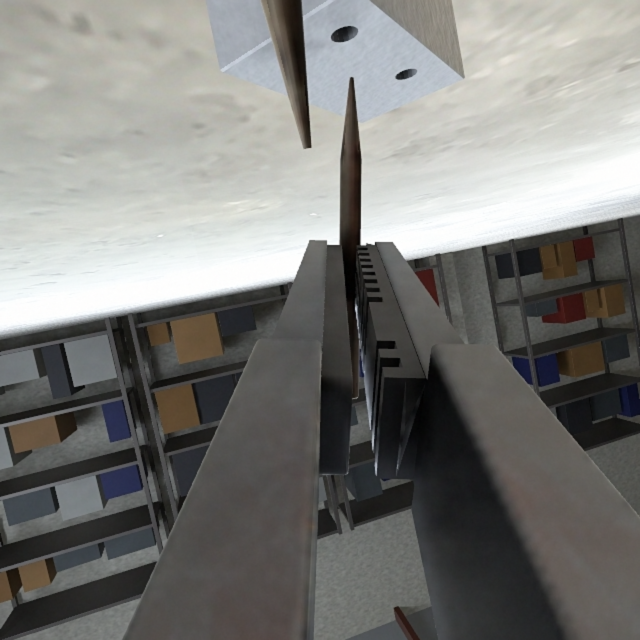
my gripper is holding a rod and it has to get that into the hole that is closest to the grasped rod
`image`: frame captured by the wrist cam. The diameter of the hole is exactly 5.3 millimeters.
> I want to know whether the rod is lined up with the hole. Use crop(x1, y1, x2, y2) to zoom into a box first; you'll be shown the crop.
crop(180, 0, 480, 300)
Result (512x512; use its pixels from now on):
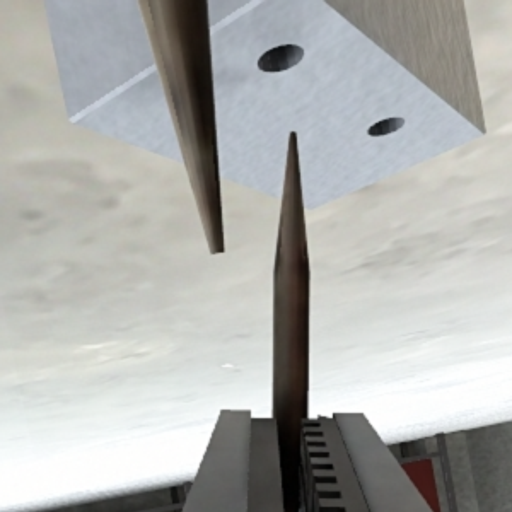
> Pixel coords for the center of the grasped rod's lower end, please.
(292, 133)
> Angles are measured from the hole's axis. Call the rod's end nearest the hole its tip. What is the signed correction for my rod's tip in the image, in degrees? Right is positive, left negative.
-11°
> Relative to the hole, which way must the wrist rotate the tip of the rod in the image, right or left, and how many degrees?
Left, 11 degrees
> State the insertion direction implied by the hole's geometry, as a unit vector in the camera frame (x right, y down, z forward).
[-0.20, -0.98, -0.07]
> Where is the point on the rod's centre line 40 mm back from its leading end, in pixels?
(289, 474)
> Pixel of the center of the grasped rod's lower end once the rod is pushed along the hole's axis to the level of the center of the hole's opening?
(281, 74)
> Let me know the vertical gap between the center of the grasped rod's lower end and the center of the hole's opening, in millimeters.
6.8 mm
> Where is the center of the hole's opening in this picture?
(280, 58)
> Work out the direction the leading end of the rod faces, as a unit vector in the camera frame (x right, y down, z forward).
[0.01, -1.00, -0.07]
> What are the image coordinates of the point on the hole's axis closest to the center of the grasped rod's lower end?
(292, 120)
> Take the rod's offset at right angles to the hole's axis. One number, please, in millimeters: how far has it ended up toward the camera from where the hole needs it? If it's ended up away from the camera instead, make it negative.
-3.4 mm
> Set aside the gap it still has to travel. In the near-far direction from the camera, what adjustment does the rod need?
Move it nearer the camera.
